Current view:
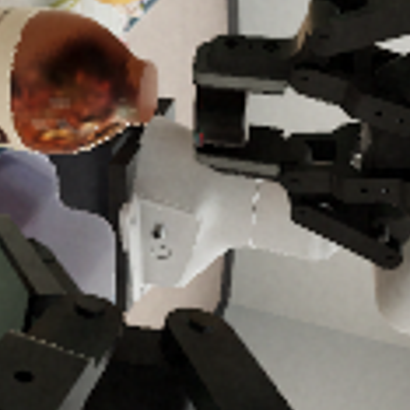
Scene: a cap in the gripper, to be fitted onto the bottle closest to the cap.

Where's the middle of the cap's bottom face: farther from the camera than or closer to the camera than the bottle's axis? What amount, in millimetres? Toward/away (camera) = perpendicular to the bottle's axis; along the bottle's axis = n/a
Unclear from this view: somewhere between 2.0 mm closer and 18.0 mm farther. A closer look or another angle would help.
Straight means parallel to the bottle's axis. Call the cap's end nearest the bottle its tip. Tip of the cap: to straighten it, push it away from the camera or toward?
Away
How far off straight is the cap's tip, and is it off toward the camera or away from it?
7°, toward the camera
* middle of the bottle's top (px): (149, 92)
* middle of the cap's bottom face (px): (199, 104)
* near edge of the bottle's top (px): (138, 91)
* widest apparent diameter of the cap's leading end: 83 px
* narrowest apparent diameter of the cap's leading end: 11 px
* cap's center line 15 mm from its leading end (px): (234, 107)
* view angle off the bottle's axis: 71°
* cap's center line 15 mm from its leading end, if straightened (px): (233, 109)
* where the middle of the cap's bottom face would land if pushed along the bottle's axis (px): (150, 98)
